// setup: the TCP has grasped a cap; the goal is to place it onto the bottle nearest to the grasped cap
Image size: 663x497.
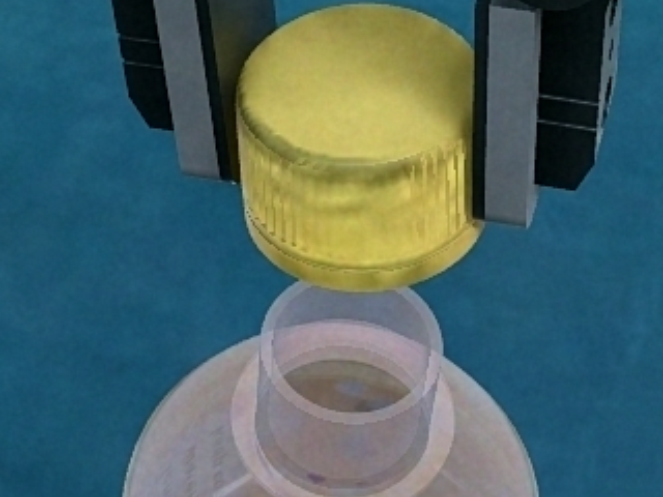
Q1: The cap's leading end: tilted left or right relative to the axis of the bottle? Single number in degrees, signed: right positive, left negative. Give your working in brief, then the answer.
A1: Leading end at [366, 201]
20 mm back along its center line: [360, 82]
If it were straight, that would be at [380, 102]
The difference has a component of 22.4 px left
At about 8.5 px/mm, that's 22.4 / 8.5 = 2.6 mm
Its top leans asin(2.6 / 20) = 7° that way, so its leading end points right
So: 7
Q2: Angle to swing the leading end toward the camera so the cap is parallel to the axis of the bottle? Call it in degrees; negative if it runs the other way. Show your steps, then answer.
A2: If it were straight, the cap would be seen about 35° from end-on
It's seen about 44° from end-on
Its top leans 44 - 35 = 9° away from the camera, so its leading end points toward the camera
So: -9
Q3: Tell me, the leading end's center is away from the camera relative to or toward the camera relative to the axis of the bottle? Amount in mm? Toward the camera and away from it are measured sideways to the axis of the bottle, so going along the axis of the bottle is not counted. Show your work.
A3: Leading end at [366, 201], bottle at [351, 344]
Gap along the axis ≈ 33.7 mm
Pushed straight on, it lands at [347, 342]
Its miss has a component of 1.1 px away from the camera
Scale that way ≈ 6.17 px/mm
Offset = 1.1 / 6.17 = 0.2 mm
So: Away, 0.2 mm
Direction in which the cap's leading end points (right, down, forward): [0.06, 0.64, 0.76]
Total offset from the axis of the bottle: 0.6 mm
